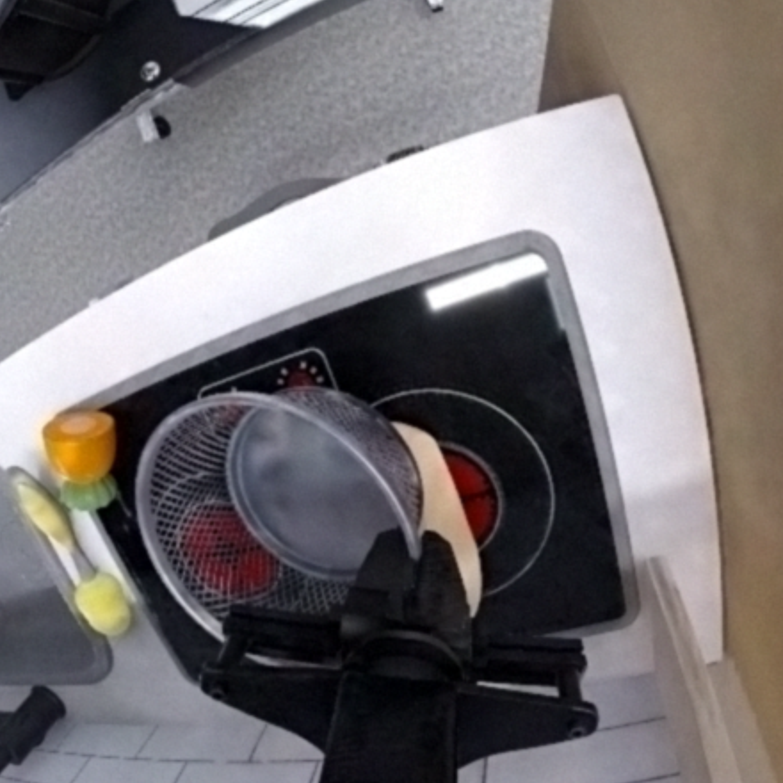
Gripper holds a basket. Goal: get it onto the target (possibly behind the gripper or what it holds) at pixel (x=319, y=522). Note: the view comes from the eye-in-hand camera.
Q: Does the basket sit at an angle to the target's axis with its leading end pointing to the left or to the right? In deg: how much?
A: Right, 7.1 degrees

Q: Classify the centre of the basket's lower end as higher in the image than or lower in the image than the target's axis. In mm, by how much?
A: Higher, 35 mm

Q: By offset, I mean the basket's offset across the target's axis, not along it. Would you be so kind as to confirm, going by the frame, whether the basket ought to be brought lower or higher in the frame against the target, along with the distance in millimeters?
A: Lower, 35 mm

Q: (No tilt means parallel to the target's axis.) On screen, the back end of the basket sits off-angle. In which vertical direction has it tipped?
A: Down

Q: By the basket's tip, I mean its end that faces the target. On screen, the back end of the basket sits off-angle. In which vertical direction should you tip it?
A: Up

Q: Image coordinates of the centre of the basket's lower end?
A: [322, 485]

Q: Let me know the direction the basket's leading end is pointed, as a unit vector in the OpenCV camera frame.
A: [0.35, -0.43, 0.83]

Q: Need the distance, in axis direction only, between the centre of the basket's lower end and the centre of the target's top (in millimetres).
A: 32 mm

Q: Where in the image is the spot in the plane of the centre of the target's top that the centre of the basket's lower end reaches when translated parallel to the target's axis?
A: [343, 456]

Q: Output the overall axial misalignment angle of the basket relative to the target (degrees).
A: 7.5 degrees
